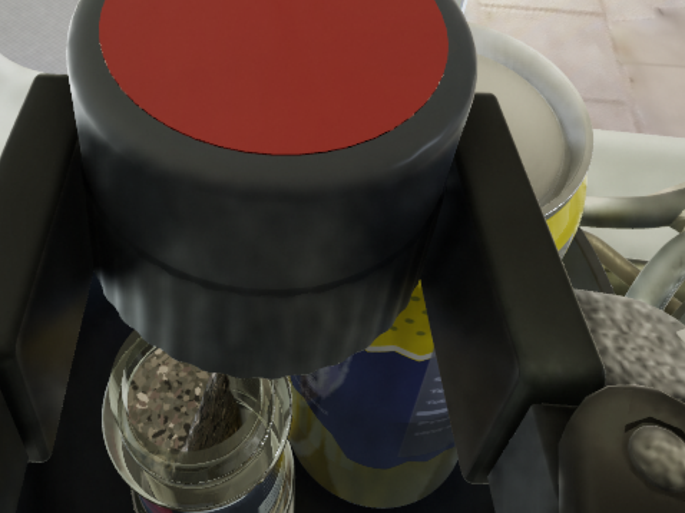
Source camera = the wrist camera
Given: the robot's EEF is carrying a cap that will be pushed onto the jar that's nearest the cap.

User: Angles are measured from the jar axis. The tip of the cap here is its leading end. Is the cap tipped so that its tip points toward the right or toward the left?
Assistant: Its tip points toward the left.
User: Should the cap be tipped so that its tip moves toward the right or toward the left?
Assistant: Its tip should move toward the right.
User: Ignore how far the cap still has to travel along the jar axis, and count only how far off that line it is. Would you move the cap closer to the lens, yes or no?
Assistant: No
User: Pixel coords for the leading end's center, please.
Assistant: (257, 215)
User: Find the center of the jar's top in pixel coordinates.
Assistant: (191, 378)
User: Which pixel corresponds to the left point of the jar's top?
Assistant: (108, 393)
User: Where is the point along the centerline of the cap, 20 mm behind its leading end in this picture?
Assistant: (266, 114)
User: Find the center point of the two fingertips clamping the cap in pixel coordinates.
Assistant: (262, 136)
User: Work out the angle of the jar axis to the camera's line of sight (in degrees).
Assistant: 23.4
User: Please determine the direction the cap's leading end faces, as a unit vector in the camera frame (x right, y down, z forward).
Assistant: [-0.05, 0.68, 0.73]
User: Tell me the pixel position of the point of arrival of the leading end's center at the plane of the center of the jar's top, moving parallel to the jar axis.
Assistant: (267, 401)
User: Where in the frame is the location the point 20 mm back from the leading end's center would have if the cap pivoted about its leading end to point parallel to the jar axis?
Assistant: (252, 113)
